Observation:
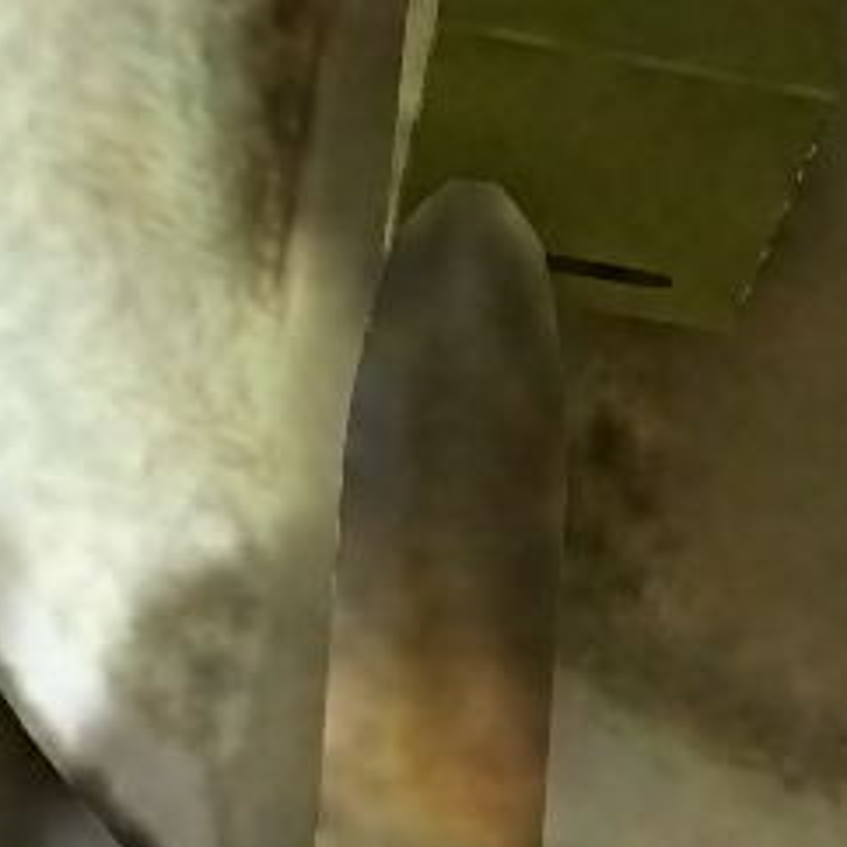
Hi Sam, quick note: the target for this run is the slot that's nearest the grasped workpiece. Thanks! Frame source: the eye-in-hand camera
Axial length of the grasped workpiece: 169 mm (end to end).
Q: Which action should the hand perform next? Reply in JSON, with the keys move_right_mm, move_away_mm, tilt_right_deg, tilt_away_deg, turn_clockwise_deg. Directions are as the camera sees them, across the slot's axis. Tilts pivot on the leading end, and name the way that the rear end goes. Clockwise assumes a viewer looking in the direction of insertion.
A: {"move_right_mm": 8.5, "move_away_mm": 20.9, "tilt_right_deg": 1, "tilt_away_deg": -21, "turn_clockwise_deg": 0}
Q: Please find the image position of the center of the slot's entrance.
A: [571, 265]
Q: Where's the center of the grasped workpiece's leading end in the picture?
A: [475, 182]
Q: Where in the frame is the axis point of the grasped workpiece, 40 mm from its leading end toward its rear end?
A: [435, 687]
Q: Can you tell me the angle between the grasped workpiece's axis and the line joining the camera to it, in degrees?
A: 68 degrees
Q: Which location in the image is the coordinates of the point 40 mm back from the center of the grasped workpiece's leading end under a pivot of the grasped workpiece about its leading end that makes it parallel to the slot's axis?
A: [441, 616]
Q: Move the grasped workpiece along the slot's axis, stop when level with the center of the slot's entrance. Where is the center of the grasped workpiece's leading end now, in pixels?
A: [483, 77]
